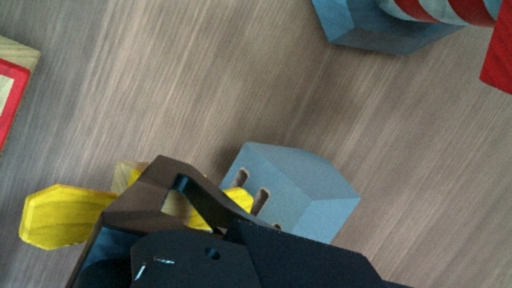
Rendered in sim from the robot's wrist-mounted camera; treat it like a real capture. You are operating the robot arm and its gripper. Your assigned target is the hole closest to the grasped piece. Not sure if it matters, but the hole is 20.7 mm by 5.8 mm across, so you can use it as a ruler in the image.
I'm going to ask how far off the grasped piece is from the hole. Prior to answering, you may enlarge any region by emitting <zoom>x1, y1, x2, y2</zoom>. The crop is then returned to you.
<zoom>160, 148, 300, 288</zoom>
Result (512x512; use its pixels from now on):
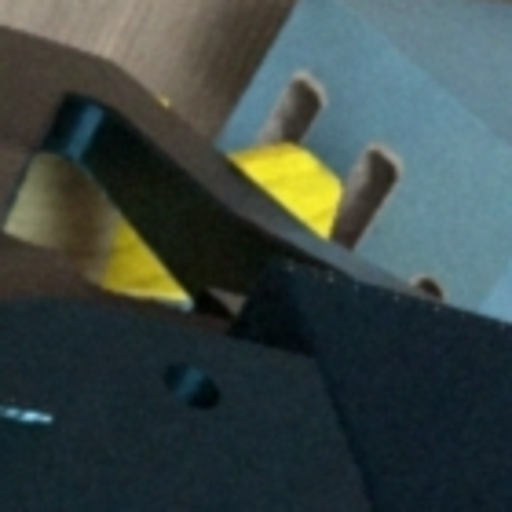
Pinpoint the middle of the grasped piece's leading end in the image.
[320, 224]
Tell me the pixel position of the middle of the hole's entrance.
[345, 224]
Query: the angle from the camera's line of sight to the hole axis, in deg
36°
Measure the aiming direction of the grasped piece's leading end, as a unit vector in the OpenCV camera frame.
[0.65, 0.09, 0.76]
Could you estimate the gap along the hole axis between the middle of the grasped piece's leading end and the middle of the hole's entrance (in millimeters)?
2.8 mm
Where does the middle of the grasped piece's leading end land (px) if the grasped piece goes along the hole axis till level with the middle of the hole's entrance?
[334, 223]
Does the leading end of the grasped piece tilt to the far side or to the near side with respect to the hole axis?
Near side
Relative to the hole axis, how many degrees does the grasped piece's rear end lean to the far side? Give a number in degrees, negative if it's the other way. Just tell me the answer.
4
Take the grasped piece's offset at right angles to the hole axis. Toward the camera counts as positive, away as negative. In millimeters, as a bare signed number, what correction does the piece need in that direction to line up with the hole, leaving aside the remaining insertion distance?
1.7
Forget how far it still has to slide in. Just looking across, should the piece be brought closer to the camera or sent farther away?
closer
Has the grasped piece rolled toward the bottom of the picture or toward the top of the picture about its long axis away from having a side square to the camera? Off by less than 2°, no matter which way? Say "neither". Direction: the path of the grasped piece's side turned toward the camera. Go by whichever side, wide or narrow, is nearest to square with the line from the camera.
Down
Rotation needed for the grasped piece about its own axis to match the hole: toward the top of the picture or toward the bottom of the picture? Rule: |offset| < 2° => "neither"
Down
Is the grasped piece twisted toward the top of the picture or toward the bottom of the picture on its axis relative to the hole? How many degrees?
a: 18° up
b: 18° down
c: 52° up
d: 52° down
a
